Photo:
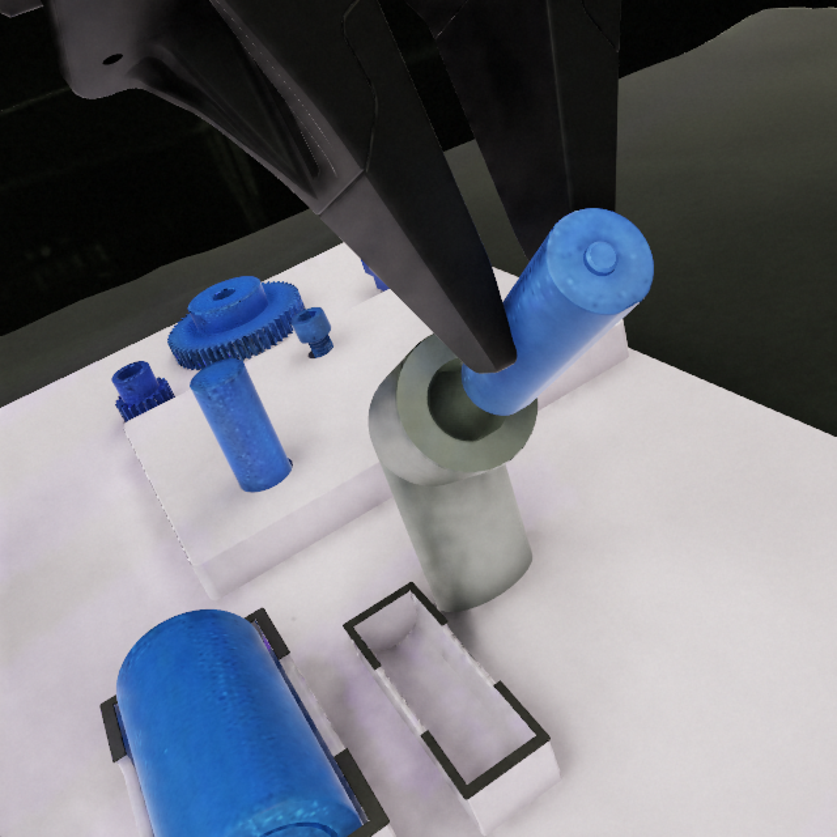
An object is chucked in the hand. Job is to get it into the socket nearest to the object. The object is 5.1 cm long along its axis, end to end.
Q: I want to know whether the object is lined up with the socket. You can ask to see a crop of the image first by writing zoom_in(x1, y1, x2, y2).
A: zoom_in(350, 190, 690, 530)
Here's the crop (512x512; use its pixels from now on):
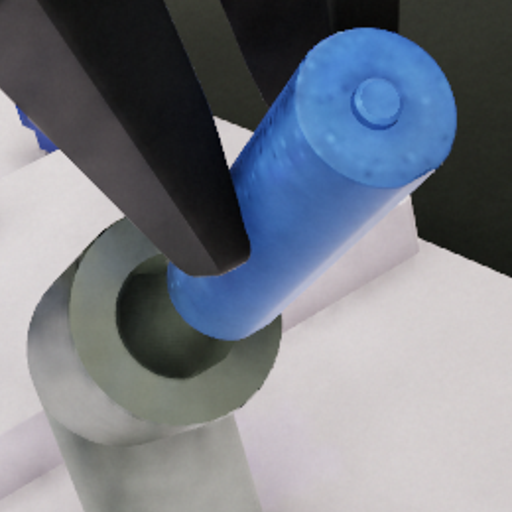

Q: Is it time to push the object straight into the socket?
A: No. Swing the object's tail end 3.5° right and 5.4° down in the image, pivoting on its leading end. Move the object 4.7 mm left and 3.3 mm down in the image. Then push it straight in.

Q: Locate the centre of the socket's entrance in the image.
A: [177, 314]

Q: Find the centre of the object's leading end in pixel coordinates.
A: [224, 283]

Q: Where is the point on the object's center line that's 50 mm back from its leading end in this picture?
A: [381, 104]

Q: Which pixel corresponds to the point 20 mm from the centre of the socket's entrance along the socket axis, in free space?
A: [231, 281]

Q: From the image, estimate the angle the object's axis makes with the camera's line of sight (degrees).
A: 23.1°

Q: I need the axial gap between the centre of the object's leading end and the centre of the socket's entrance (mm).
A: 4.1 mm

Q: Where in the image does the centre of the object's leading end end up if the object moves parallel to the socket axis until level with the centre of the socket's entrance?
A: [213, 289]

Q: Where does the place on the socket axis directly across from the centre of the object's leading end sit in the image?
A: [187, 308]
